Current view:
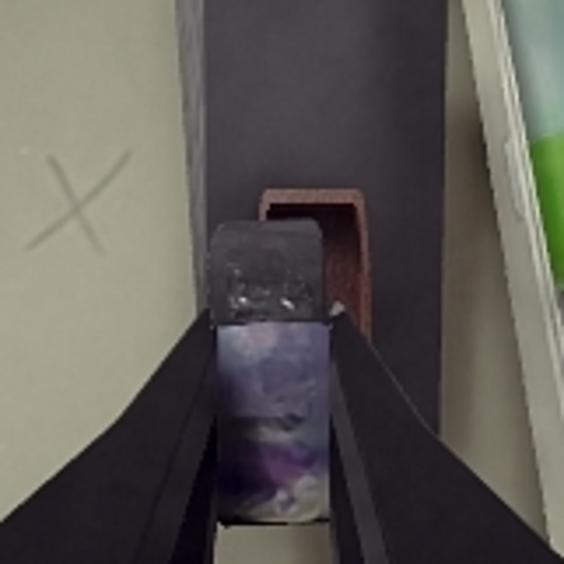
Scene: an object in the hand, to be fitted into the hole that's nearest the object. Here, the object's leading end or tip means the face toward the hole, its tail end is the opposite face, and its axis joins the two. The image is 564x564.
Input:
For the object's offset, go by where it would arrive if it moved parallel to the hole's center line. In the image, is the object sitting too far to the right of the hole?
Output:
No
